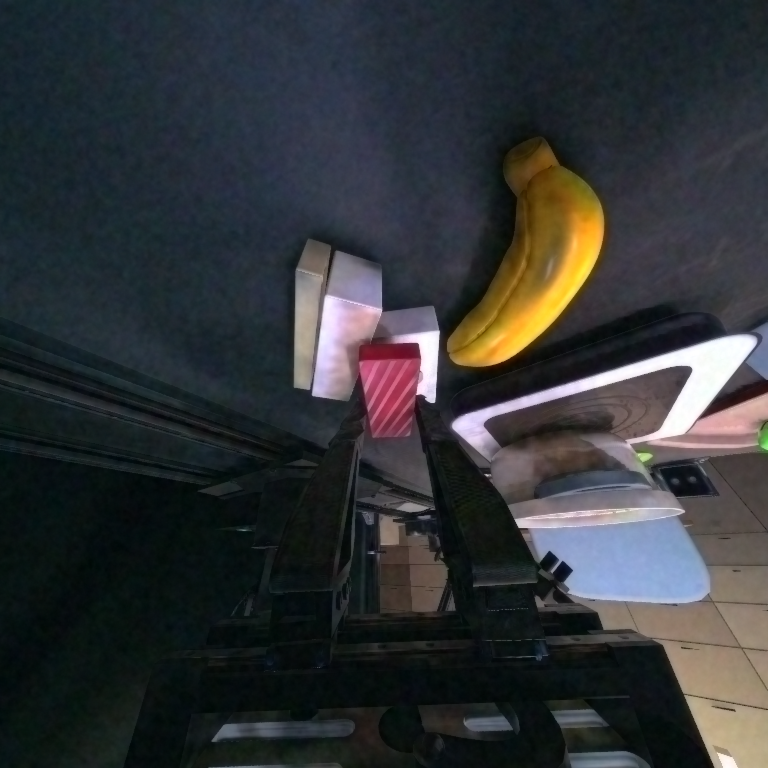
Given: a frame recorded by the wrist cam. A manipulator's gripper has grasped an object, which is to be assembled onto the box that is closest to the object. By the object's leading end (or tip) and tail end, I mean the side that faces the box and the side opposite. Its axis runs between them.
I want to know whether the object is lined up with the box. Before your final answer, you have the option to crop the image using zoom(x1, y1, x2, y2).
zoom(340, 310, 480, 450)
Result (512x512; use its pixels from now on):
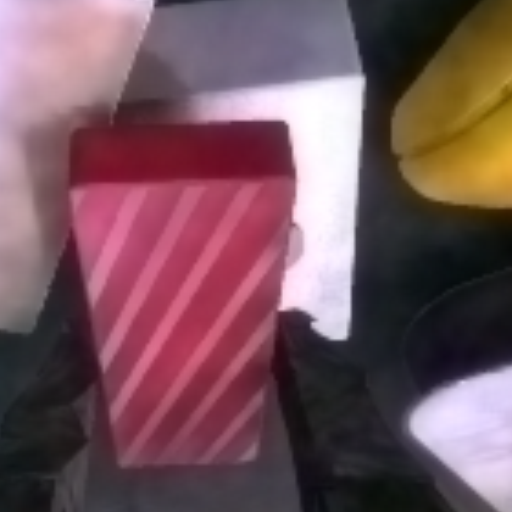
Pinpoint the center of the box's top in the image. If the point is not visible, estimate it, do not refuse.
[248, 250]
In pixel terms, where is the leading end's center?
[182, 304]
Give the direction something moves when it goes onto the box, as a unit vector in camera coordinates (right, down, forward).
[-0.02, -0.81, 0.59]
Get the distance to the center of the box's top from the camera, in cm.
14.6 cm
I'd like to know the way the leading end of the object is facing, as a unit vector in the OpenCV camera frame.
[-0.03, -0.81, 0.58]
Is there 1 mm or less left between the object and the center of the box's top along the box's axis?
no
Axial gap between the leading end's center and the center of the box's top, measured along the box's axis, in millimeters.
17.6 mm
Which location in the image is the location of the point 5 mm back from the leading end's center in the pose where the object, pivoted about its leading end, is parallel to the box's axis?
[183, 333]
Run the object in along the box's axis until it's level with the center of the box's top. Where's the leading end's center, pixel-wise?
[179, 213]
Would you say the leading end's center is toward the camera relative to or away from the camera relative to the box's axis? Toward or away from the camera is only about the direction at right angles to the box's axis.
toward
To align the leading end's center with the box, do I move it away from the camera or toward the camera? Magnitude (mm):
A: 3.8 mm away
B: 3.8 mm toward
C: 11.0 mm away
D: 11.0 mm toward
C
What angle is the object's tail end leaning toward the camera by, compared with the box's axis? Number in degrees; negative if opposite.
-0.6
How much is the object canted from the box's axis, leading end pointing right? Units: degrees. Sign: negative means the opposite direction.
-0.6
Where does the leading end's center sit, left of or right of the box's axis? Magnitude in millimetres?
left, 10.9 mm
